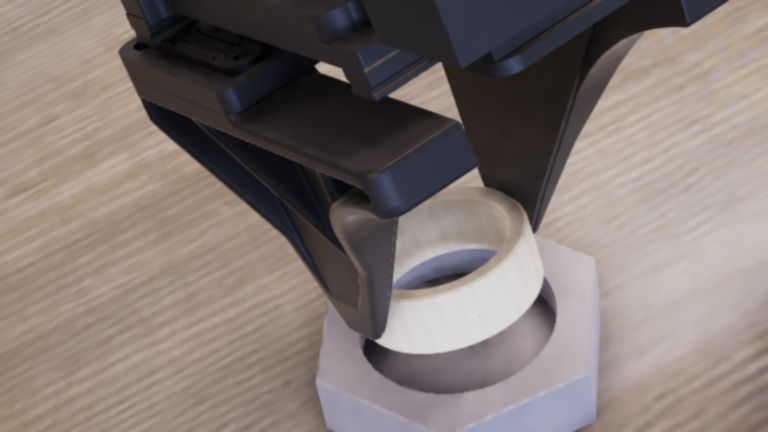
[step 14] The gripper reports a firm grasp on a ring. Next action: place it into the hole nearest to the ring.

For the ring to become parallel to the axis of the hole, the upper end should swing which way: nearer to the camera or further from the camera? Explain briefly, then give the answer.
Leading end at [452, 293]
10 mm back along its center line: [440, 258]
If it were straight, that would be at [446, 262]
The difference has a component of 6.1 px further from the camera
At about 3.21 px/mm, that's 6.1 / 3.21 = 1.9 mm
Its upper end leans asin(1.9 / 10) = 11° that way, so its leading end points nearer to the camera
=> Nearer
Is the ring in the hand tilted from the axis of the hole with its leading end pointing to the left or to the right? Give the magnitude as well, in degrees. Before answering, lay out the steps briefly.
Leading end at [452, 293]
10 mm back along its center line: [440, 258]
If it were straight, that would be at [446, 262]
The difference has a component of 5.1 px to the left
At about 4.53 px/mm, that's 5.1 / 4.53 = 1.1 mm
Its upper end leans asin(1.1 / 10) = 6° that way, so its leading end points to the right
=> Right, 6 degrees
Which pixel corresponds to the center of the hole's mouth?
[456, 317]
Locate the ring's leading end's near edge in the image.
[460, 349]
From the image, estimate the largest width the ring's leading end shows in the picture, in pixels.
189 px
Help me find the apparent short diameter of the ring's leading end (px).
107 px
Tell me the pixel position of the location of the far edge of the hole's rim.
[443, 247]
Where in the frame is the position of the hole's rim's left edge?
[357, 336]
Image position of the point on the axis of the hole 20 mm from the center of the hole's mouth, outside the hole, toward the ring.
[444, 255]
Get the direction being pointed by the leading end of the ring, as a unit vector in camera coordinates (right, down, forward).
[0.28, 0.80, 0.54]
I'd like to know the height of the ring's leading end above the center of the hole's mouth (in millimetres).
7.8 mm
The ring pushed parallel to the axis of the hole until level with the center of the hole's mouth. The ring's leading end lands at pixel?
[456, 317]
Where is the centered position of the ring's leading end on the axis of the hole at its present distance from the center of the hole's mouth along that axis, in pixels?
[452, 294]
